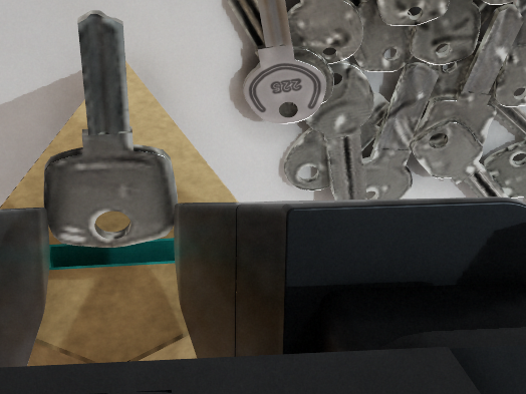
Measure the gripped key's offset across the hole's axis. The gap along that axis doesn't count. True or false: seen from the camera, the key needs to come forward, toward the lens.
False

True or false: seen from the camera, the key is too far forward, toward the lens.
True

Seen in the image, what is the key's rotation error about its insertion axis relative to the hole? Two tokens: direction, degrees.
anticlockwise 2

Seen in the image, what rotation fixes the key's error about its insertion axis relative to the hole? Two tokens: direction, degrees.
clockwise 2
